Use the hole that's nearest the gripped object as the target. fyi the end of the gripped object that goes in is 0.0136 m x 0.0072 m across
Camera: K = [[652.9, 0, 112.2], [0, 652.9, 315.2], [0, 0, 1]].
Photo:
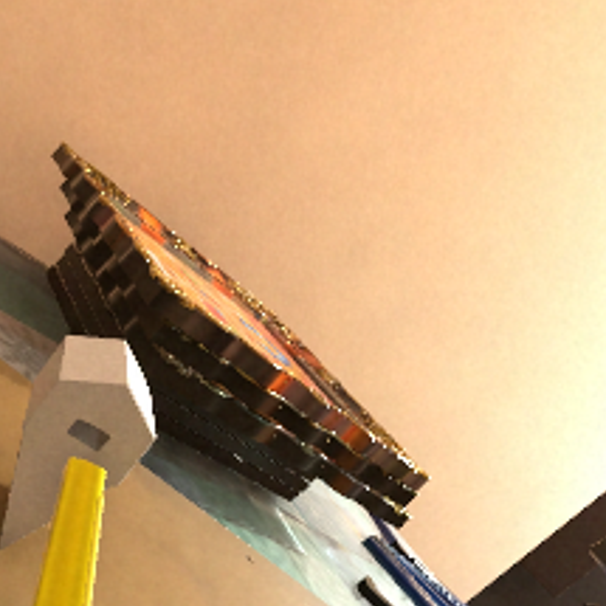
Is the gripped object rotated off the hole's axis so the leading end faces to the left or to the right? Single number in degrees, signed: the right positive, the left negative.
+5
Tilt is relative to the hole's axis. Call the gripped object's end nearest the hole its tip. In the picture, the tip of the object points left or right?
right
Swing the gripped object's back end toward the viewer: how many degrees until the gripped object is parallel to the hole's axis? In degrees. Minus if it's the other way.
+6
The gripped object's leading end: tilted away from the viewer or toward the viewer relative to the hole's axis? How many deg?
toward, 6°
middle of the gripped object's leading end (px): (85,469)
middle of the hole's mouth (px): (89,434)
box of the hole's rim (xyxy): [67, 419, 110, 451]
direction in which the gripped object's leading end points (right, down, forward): [0.08, -0.40, 0.91]
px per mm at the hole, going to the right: 2.8
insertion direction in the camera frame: [-0.01, -0.31, 0.95]
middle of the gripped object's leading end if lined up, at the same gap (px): (87,467)
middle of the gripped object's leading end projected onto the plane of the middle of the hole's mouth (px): (87,436)
